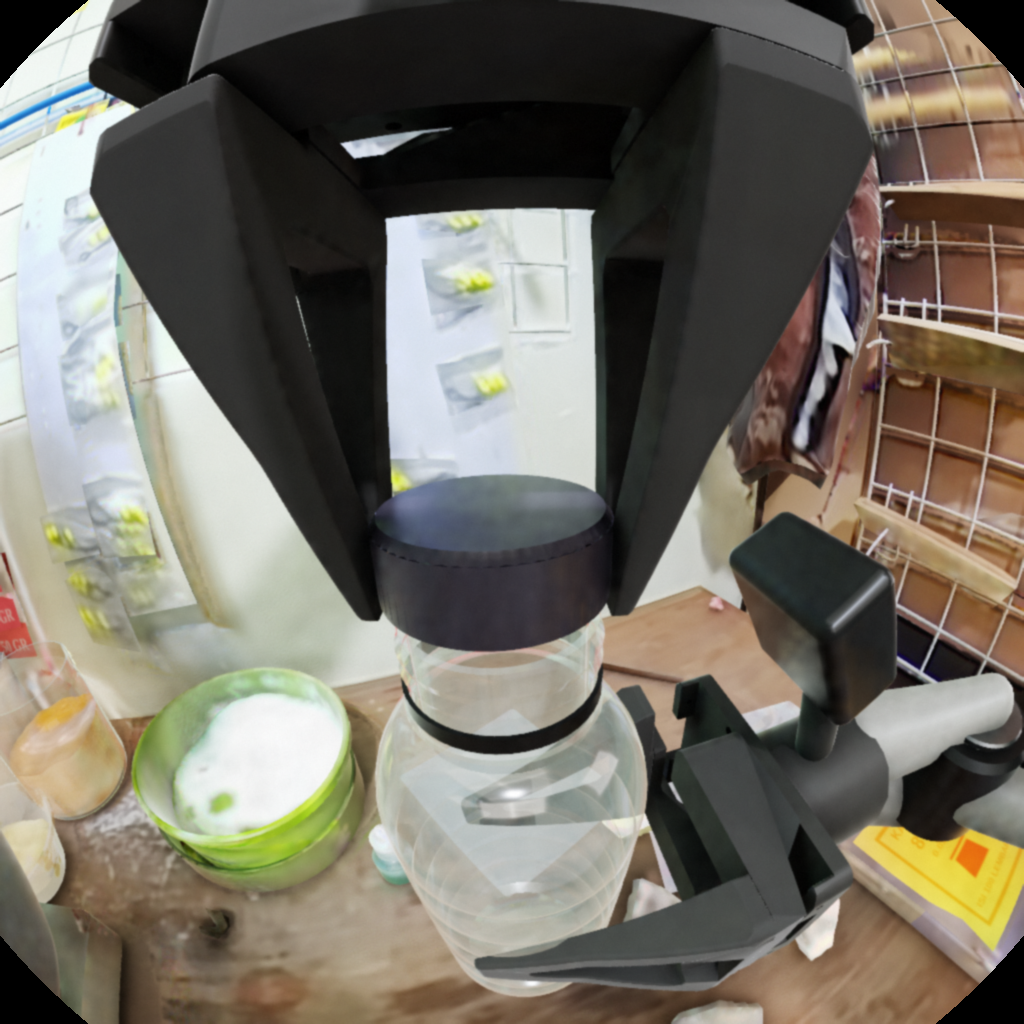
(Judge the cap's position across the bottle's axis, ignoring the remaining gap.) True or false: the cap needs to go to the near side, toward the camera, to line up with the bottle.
False

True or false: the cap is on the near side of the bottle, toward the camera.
True

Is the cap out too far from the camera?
No
